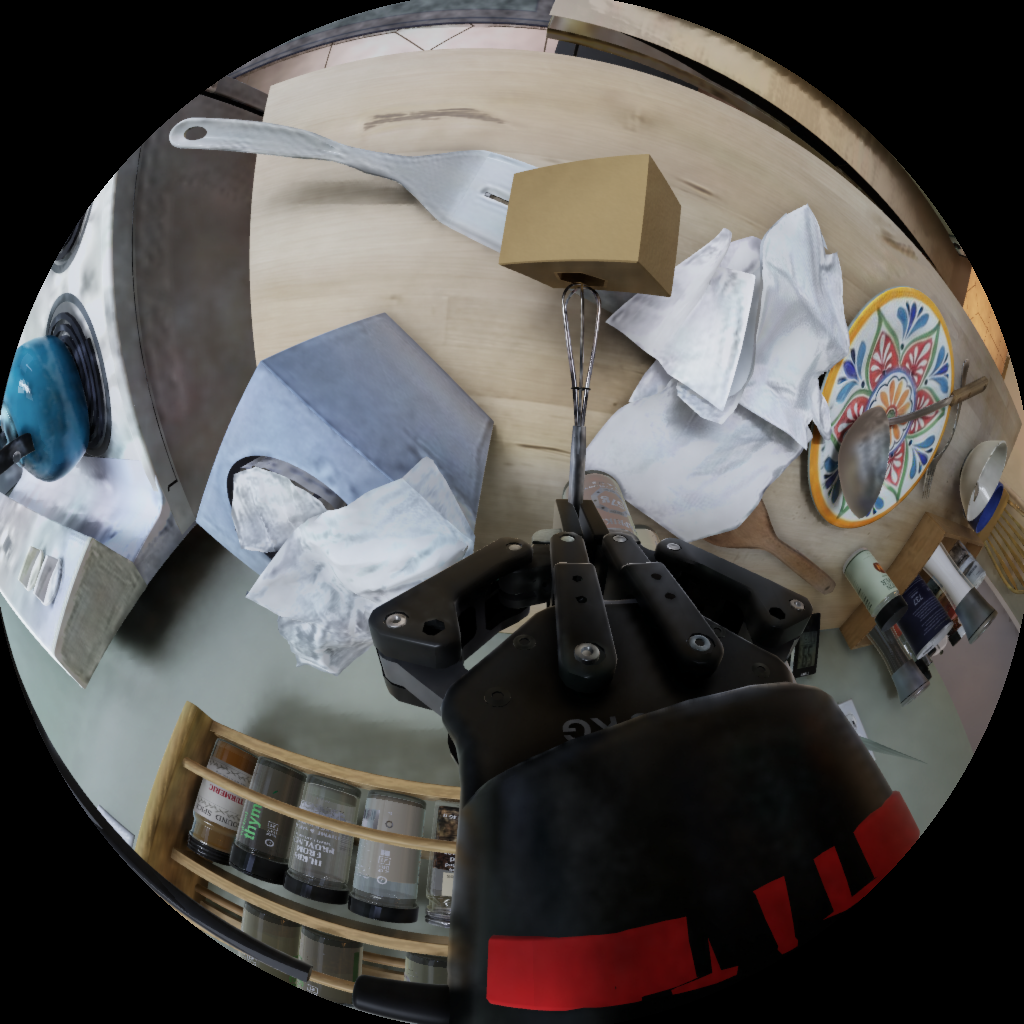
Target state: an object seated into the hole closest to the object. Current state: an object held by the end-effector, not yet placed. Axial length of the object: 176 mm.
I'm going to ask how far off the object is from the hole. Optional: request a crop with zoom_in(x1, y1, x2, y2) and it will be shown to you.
zoom_in(470, 270, 650, 450)
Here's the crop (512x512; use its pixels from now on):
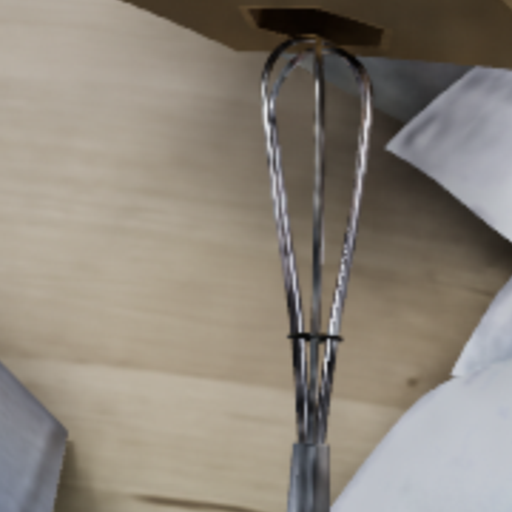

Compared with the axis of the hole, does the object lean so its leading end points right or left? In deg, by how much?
Left, 8°

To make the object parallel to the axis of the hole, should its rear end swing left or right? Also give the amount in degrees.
Left, 8°

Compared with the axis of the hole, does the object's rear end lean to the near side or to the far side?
Near side

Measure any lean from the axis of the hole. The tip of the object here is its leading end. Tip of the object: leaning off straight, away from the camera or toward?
Away
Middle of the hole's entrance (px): (317, 27)
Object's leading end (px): (317, 35)
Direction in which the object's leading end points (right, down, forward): [0.02, -0.96, -0.27]
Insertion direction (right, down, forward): [0.14, -0.90, -0.40]
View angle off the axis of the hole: 75°

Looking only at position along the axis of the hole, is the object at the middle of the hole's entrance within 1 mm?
Yes
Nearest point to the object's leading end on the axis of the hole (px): (316, 31)
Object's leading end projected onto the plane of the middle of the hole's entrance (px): (318, 32)
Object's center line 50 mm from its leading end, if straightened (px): (268, 341)
